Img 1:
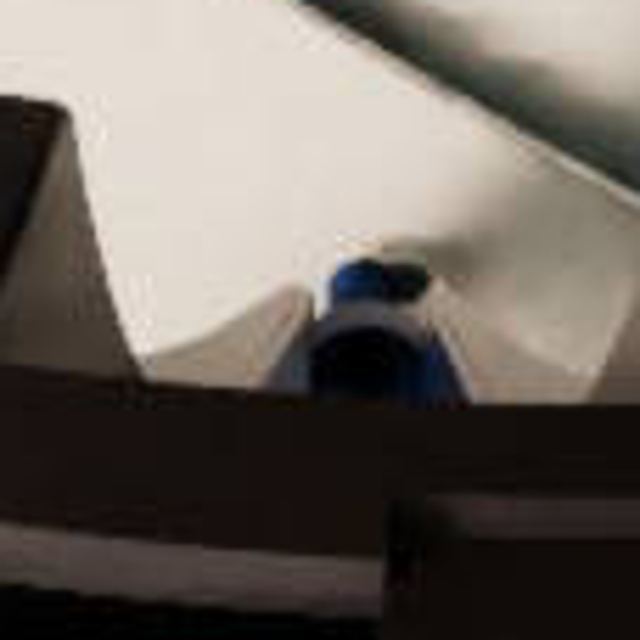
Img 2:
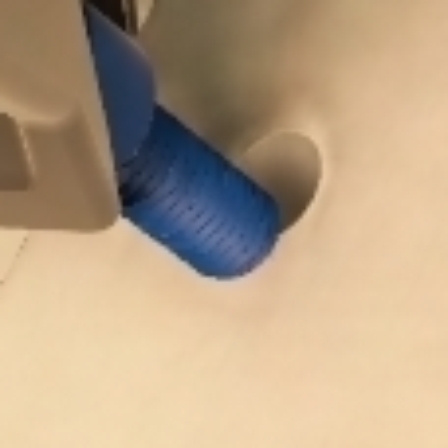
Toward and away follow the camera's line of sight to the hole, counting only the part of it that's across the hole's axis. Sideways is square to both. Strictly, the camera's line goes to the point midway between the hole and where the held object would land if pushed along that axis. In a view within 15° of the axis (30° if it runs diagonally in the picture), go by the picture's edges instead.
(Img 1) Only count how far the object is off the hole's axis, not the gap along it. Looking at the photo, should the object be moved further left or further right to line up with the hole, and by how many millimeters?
Further right, 4.1 mm

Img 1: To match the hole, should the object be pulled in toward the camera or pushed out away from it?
Pushed out

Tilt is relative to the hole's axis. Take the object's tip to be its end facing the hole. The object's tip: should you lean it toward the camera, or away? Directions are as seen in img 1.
away

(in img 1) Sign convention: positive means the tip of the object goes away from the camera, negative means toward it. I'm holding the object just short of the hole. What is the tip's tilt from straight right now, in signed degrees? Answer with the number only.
-4

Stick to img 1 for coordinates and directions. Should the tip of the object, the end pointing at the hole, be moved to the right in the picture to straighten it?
No
